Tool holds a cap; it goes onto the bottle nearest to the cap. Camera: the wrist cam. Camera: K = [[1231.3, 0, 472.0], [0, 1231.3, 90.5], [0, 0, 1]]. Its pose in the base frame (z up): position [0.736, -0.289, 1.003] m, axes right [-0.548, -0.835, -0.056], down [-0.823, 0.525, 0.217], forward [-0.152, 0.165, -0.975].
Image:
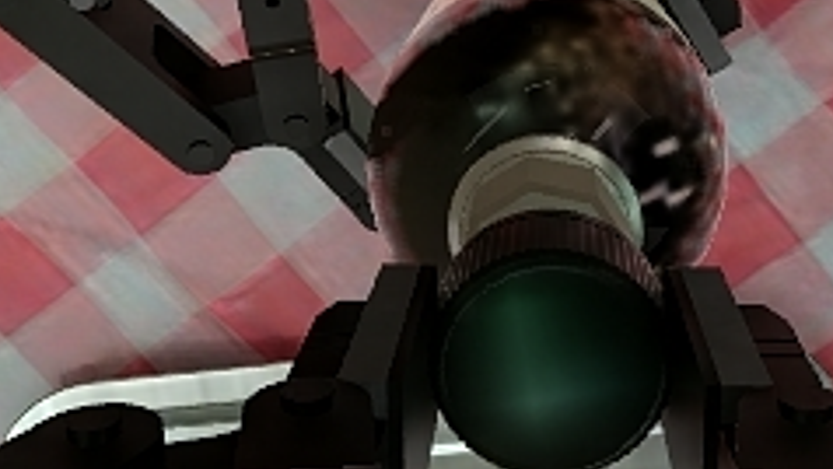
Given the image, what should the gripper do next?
Shift the cap 4.3 mm toward the viewer. Then slide it straight on.

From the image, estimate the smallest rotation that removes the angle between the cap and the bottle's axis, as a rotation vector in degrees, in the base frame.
[-1, -1, 0]

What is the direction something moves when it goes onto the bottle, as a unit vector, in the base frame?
[0.00, 0.00, -1.00]

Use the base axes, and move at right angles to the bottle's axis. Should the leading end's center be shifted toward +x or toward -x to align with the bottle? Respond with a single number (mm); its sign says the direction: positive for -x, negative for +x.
-3.9
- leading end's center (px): (549, 315)
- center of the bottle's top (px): (545, 267)
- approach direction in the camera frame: [0.06, -0.22, 0.97]
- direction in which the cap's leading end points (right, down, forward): [0.05, -0.20, 0.98]
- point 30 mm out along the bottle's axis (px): (545, 362)
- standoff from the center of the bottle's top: 6.4 mm
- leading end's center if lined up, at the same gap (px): (545, 284)
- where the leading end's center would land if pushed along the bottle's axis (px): (549, 297)
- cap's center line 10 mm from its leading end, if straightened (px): (550, 347)
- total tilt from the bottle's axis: 1 degree
